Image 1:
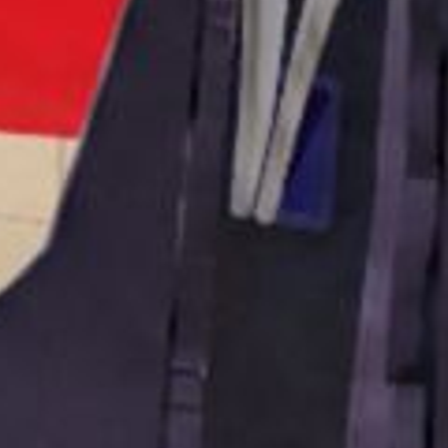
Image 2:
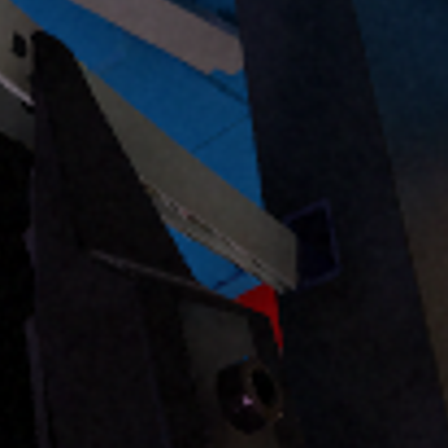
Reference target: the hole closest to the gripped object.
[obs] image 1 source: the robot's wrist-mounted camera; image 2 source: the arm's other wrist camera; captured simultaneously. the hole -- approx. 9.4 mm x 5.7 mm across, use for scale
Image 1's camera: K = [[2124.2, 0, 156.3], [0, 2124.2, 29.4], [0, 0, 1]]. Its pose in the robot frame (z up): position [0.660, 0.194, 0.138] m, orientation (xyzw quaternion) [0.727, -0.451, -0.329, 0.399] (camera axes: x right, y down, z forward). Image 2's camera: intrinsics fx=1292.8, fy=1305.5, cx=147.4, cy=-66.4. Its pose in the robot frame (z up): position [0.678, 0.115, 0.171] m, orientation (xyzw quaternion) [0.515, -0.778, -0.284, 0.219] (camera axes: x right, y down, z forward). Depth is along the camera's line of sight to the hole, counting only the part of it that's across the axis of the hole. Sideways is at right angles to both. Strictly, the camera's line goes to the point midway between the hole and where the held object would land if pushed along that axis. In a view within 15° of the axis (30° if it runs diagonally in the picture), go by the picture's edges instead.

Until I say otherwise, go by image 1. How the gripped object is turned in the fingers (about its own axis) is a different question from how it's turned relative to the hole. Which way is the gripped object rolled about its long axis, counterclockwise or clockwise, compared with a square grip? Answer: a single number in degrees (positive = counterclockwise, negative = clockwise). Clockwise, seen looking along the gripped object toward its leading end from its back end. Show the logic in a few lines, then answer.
Across its leading end, its midline runs from [241, 164] to [285, 174]
Square in the fingers, that would run from [240, 166] to [285, 171]
So it's rolled about 8° clockwise
Answer: -8

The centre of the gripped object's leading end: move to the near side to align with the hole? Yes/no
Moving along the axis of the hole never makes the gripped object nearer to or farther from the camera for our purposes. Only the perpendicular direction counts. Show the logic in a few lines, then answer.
Image 1: leading end at [263, 169], hole at [286, 145]
Image 2: leading end at [287, 263], hole at [311, 245]
Let g be the gap along the axis, d the offset away from image 1's camera, and s the offset to the right in image 1
s ≈ -0.7 mm
In image 1 it looks -2.0 mm out along the axis: 0.45 g + 0.9 d = -2.0
In image 2 it looks 0.8 mm out along the axis: 0.66 g + 0.47 d - 0.58 s = 0.8
Solving: g = 3.4 mm, d = -3.9 mm
Answer: No

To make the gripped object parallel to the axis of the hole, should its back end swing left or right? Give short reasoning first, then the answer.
Leading end at [263, 169]
10 mm back along its center line: [276, 98]
If it were straight, that would be at [293, 105]
The difference has a component of 18.4 px left
At about 16.39 px/mm, that's 18.4 / 16.39 = 1.1 mm
Its back end leans asin(1.1 / 10) = 6° that way, so its leading end points right
Answer: Right

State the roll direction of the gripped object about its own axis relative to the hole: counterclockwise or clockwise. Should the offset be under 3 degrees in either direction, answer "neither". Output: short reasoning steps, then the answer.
Across its leading end, its midline runs from [241, 164] to [285, 174]
Matched to the hole, that would run from [240, 166] to [285, 171]
So it's rolled about 7° clockwise
Answer: Clockwise

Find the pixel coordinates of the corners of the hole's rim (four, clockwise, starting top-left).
[251, 76], [333, 90], [321, 216], [237, 202]

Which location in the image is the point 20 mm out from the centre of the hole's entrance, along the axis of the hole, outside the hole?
[351, 10]

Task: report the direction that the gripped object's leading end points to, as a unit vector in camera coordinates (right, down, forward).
[-0.04, 0.49, 0.87]

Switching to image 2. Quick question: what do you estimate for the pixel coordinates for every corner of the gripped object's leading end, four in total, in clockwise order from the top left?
[277, 239], [296, 232], [297, 287], [278, 294]

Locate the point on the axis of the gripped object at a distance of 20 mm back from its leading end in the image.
[180, 189]

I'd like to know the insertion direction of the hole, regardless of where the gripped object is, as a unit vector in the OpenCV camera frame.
[0.59, 0.58, 0.56]

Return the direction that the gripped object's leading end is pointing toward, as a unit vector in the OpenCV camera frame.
[0.67, 0.55, 0.50]

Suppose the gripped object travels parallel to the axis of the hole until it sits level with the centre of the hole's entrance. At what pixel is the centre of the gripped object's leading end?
[302, 275]

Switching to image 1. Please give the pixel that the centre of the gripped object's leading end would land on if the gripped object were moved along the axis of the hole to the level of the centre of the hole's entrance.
[253, 189]

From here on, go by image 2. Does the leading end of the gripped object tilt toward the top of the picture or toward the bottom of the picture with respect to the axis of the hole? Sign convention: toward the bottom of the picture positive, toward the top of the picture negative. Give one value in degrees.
-4

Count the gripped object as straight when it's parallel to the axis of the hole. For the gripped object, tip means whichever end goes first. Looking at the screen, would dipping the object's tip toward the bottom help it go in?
Yes

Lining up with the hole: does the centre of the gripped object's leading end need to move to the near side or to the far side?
Far side
